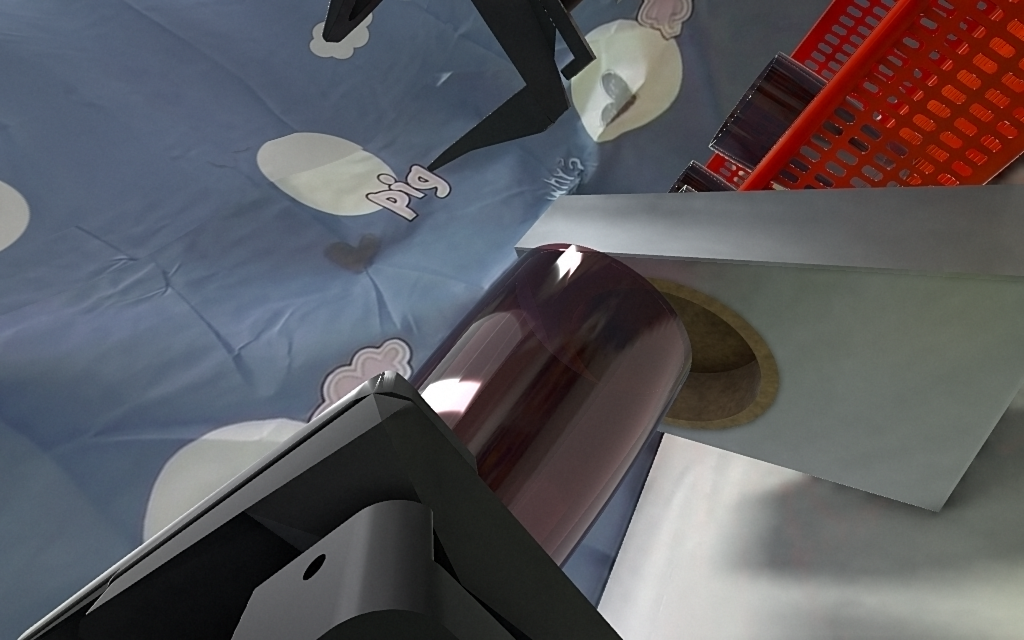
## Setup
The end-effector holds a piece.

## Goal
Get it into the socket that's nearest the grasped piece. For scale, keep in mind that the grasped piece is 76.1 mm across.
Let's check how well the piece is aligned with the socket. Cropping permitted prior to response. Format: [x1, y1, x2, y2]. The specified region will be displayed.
[390, 0, 1020, 630]
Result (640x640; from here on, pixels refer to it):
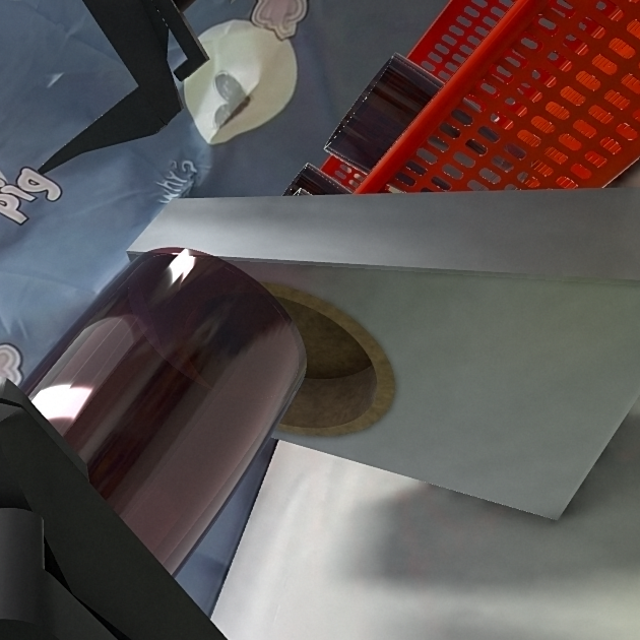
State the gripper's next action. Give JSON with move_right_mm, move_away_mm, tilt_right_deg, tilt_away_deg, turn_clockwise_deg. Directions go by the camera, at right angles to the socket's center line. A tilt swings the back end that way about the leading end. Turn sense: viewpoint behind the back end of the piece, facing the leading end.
{"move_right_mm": 27.9, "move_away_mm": 17.8, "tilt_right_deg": 5, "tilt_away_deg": -2, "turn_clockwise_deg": 0}
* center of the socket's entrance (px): (269, 366)
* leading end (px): (204, 332)
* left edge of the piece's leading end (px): (123, 283)
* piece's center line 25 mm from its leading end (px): (169, 378)
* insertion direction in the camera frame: [0.51, -0.67, 0.55]
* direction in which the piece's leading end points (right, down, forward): [0.59, -0.64, 0.49]
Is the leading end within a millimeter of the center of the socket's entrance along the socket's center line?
no
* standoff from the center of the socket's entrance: 13 mm
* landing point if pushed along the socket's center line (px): (218, 309)
